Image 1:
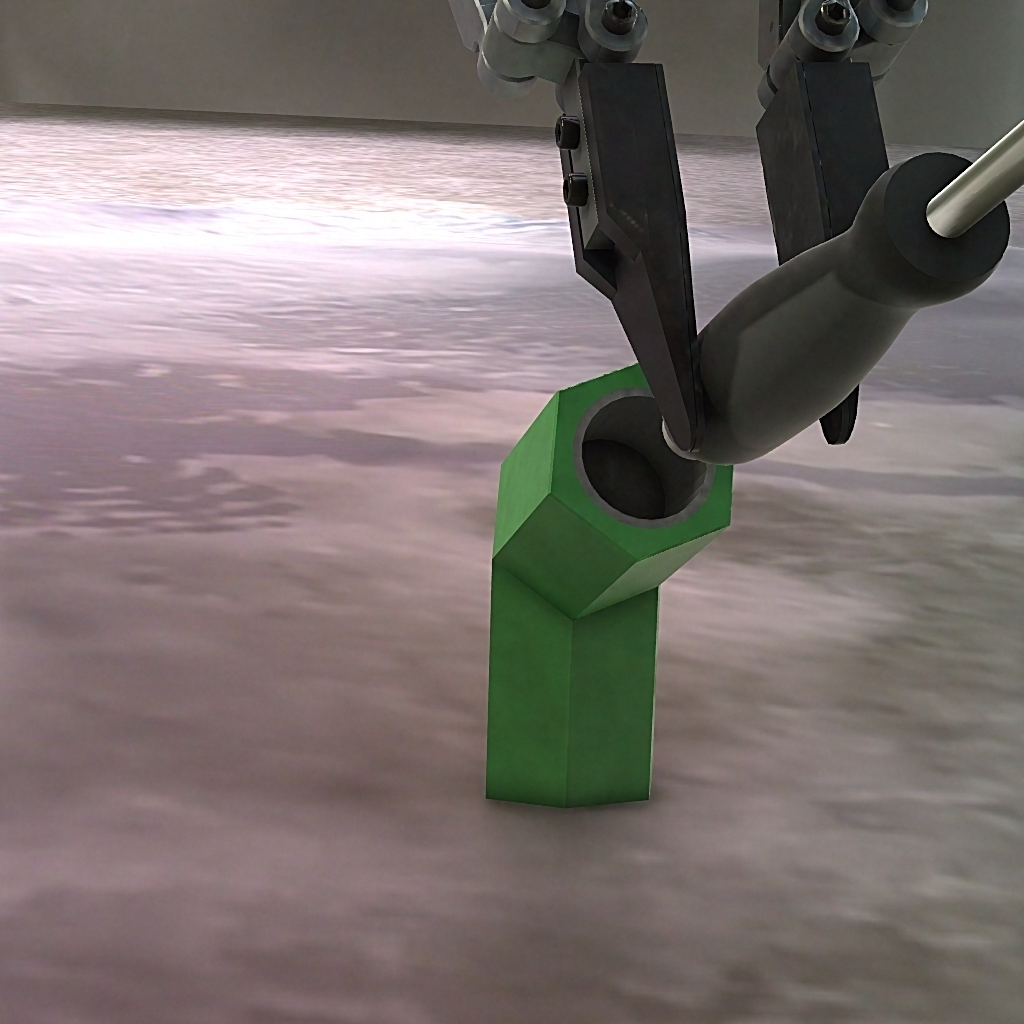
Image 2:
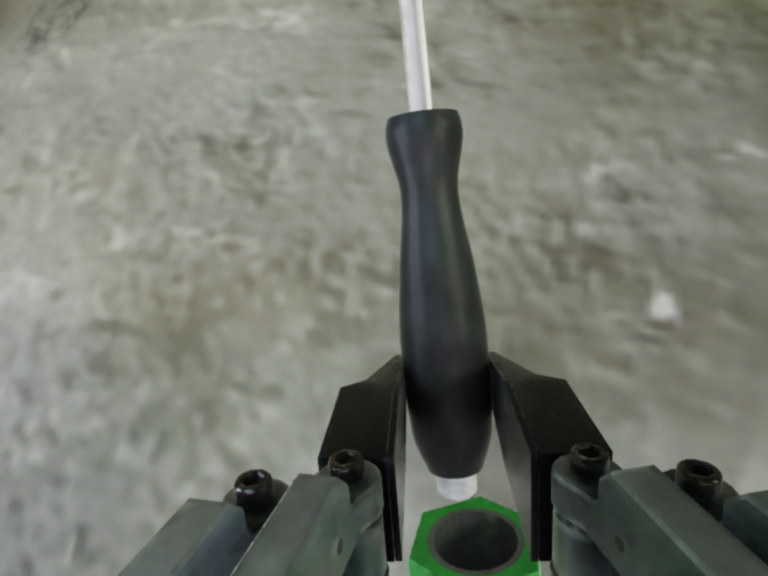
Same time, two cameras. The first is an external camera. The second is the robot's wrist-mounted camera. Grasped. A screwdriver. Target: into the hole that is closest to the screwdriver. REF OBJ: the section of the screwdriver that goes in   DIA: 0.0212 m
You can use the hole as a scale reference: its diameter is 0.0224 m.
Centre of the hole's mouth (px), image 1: [644, 457]
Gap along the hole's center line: 15 mm
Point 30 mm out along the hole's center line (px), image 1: [702, 396]
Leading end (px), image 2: [457, 490]

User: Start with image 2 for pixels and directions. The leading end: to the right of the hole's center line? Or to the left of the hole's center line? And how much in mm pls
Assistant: Left, 3 mm
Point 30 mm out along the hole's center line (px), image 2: [465, 437]
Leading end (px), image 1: [690, 430]

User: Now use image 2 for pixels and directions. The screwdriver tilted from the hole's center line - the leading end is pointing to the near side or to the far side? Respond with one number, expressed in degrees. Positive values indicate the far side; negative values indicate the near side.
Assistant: -3
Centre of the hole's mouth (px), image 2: [474, 538]
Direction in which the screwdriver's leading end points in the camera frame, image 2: [0.11, 0.98, 0.15]
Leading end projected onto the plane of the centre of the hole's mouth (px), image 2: [462, 538]
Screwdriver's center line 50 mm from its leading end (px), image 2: [440, 305]
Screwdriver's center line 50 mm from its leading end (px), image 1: [805, 334]
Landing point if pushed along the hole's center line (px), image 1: [663, 458]

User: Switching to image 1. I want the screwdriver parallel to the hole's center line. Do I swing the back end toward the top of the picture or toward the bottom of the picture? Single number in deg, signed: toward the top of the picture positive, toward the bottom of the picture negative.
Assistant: 3

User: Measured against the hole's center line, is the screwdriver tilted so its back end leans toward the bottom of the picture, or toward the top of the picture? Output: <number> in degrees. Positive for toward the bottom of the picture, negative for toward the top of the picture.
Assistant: 3
